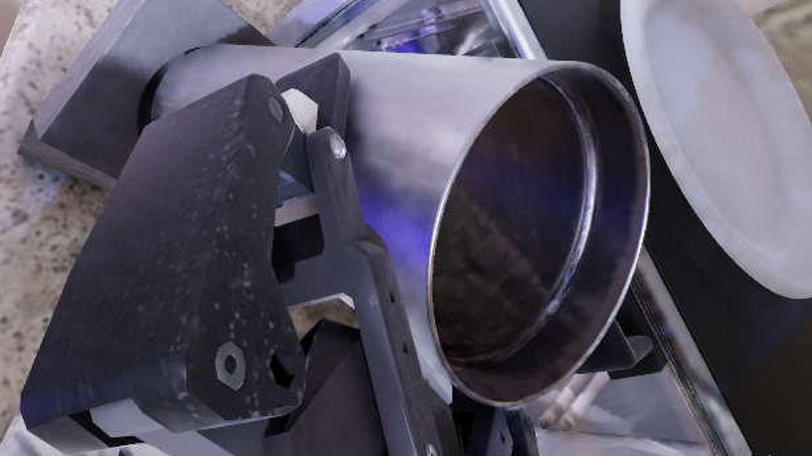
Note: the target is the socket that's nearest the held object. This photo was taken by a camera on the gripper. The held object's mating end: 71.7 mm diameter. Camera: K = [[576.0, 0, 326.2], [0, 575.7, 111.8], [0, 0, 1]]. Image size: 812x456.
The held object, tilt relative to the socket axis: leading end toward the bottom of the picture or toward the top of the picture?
down
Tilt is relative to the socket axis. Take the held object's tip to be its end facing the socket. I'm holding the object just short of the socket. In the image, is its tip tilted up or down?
Down
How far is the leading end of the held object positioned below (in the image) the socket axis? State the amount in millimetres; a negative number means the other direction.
-3.2
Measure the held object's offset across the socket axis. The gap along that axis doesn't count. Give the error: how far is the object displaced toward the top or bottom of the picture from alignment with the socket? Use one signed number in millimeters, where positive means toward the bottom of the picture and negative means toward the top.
-3.2 mm
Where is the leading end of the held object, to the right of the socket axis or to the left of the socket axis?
right
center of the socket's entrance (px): (209, 116)
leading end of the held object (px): (221, 115)
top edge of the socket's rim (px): (205, 46)
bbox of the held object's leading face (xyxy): [150, 43, 283, 184]
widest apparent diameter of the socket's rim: 143 px
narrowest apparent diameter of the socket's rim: 130 px
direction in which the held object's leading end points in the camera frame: [-0.55, -0.14, 0.82]
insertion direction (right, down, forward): [-0.50, -0.27, 0.82]
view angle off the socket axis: 25°
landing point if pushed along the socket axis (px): (213, 109)
